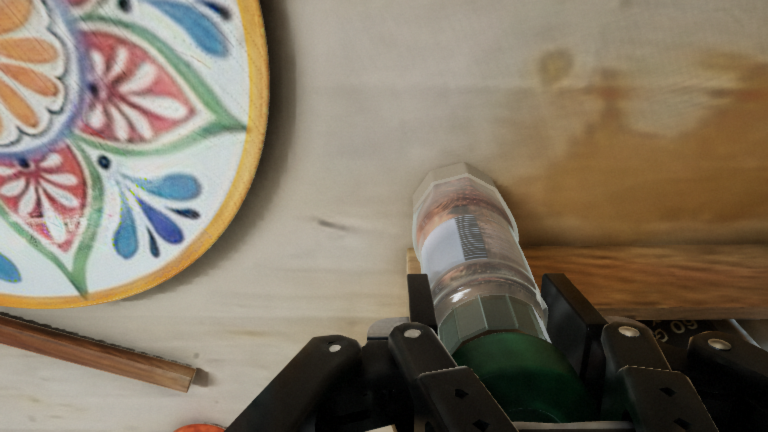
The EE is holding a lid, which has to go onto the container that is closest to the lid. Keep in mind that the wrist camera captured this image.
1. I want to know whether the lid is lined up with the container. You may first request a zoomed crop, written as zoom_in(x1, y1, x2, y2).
zoom_in(370, 222, 580, 432)
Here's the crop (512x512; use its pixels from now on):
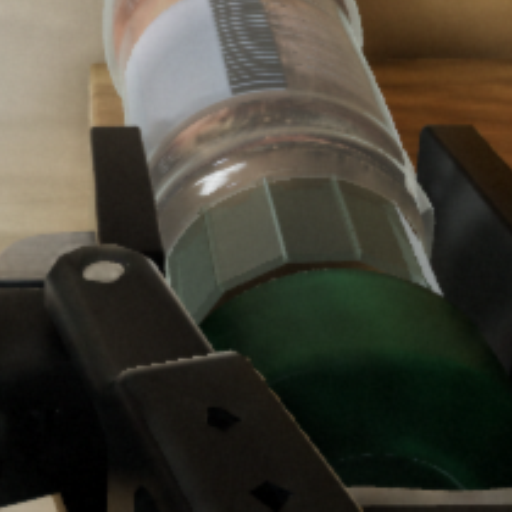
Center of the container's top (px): [314, 357]
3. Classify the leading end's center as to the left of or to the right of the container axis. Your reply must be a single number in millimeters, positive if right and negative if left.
-0.2
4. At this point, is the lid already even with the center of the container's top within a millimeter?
No
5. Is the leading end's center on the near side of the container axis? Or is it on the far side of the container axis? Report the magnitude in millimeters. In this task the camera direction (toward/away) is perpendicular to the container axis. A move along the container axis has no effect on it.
1.8 mm to the near side
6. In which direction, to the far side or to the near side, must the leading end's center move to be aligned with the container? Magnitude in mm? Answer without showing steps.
1.8 mm to the far side
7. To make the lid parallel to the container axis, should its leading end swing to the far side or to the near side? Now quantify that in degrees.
9° to the near side
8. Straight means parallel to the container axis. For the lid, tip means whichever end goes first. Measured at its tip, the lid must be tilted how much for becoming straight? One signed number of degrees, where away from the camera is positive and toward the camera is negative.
-9°
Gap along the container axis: 10.5 mm
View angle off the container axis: 47°
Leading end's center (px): [328, 415]
